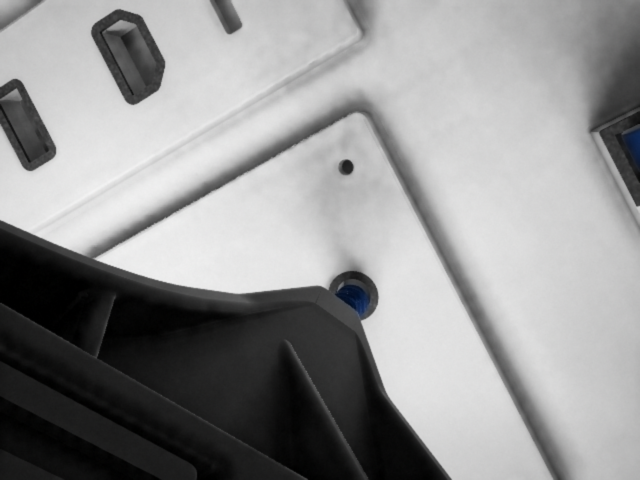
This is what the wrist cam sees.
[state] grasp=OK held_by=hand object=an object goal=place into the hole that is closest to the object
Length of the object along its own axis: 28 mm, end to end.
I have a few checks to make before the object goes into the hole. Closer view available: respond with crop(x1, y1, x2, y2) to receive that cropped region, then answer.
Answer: crop(300, 260, 400, 360)
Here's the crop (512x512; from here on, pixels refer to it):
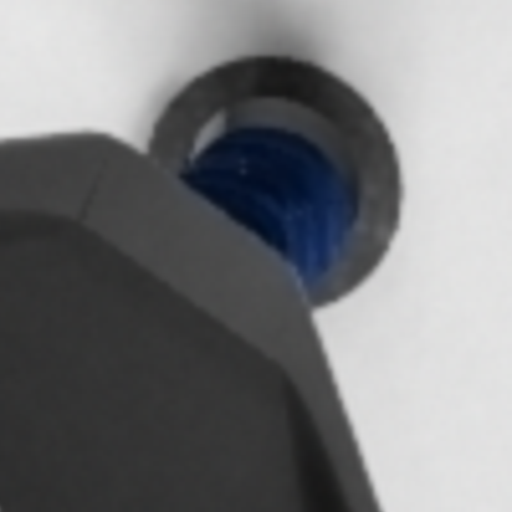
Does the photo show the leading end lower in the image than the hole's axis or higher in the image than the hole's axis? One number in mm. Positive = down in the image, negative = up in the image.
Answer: 0
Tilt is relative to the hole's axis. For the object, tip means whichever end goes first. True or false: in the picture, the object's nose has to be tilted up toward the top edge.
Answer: False
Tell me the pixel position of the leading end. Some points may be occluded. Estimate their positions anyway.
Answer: (268, 205)
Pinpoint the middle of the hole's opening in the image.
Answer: (271, 186)
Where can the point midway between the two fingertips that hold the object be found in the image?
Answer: (49, 309)
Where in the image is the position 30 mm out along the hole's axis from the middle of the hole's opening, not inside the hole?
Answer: (125, 340)
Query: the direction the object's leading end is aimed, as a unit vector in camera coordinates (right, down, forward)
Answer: [0.32, -0.25, 0.92]
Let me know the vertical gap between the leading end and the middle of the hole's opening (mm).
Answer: 3
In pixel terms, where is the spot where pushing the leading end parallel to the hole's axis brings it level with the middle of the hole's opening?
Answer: (281, 191)
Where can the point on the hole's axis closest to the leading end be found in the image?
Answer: (258, 200)
